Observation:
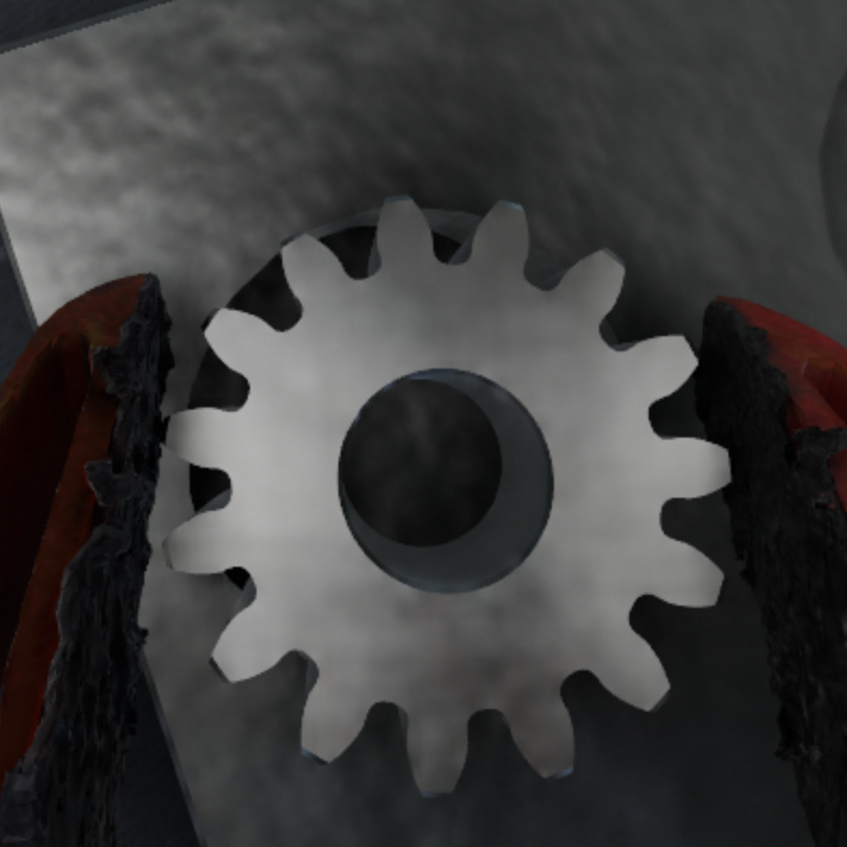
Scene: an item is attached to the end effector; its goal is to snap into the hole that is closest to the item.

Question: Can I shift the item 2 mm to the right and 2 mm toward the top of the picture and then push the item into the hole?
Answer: Not yet. Swing the item's back end 9 deg to the right, pivoting on its leading end. Then make that move, and push it straight in.
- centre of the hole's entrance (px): (420, 436)
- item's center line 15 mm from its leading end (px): (433, 470)

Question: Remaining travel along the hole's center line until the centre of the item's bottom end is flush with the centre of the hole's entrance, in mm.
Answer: Hard to tell when looking along the axis: roughly 5 to 19 mm. A side view would settle it.
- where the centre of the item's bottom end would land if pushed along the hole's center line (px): (403, 457)
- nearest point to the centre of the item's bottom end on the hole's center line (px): (438, 439)
